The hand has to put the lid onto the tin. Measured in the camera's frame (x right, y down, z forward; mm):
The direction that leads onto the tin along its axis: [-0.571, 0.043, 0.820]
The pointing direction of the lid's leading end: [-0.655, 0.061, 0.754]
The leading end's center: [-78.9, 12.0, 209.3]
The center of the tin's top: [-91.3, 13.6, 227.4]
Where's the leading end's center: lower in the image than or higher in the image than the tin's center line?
Higher

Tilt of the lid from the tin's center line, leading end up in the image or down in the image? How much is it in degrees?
1.2° down

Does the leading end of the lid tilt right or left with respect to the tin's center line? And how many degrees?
6.1° left
